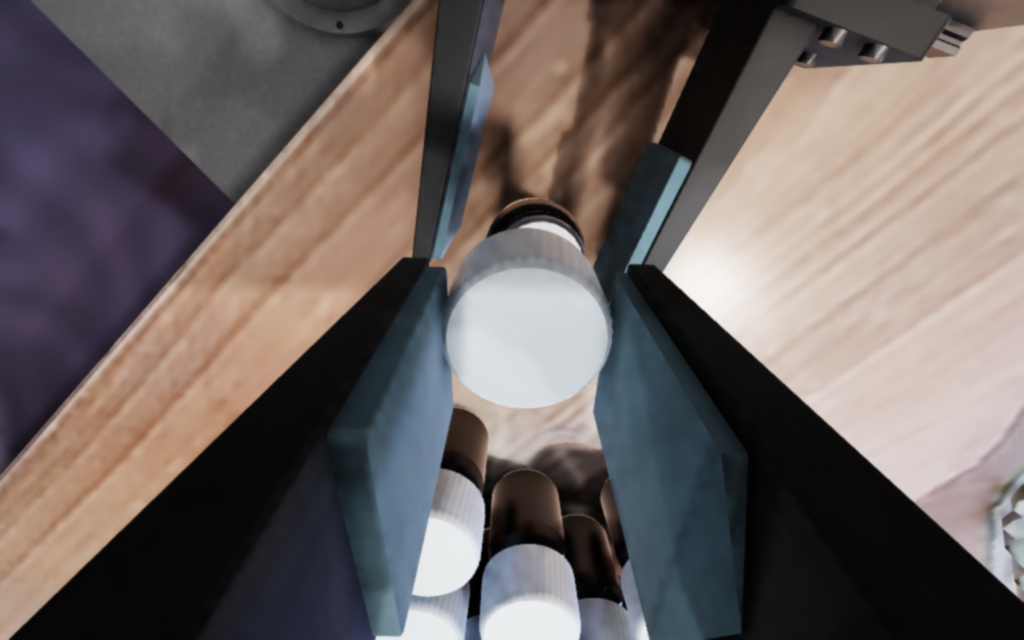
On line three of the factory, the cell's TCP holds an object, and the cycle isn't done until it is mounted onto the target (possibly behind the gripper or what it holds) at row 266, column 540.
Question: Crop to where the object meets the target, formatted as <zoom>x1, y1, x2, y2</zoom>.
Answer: <zoom>400, 180, 660, 440</zoom>
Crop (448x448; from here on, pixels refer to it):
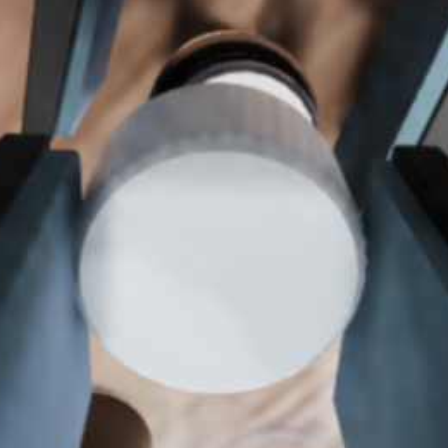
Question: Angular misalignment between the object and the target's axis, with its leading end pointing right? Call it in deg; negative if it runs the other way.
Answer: 0
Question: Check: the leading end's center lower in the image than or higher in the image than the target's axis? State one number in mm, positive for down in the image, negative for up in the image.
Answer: 5
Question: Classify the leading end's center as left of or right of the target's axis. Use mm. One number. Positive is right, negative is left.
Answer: -3
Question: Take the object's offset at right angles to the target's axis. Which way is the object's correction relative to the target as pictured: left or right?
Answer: Right
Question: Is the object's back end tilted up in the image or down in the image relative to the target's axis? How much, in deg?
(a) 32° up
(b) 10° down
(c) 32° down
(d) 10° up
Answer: b
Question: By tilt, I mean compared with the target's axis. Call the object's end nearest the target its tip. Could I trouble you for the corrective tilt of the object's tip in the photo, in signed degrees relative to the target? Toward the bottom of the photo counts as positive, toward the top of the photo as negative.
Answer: +10°
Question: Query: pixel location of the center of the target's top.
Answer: [241, 148]
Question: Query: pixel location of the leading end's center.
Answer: [215, 206]
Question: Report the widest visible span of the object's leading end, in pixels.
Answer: 253
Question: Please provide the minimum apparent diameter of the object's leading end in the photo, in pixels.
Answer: 229
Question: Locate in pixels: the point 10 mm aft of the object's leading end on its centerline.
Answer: [216, 249]
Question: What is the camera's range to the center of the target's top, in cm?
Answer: 8.0 cm
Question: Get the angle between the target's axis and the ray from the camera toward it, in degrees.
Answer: 10
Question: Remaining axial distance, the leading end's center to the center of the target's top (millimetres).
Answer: Can't tell exactly when looking along the axis: roughly 1 to 12 mm. A look from the side would help.
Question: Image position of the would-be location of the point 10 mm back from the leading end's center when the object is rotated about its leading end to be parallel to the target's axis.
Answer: [217, 232]
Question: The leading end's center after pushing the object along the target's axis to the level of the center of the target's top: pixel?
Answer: [213, 193]
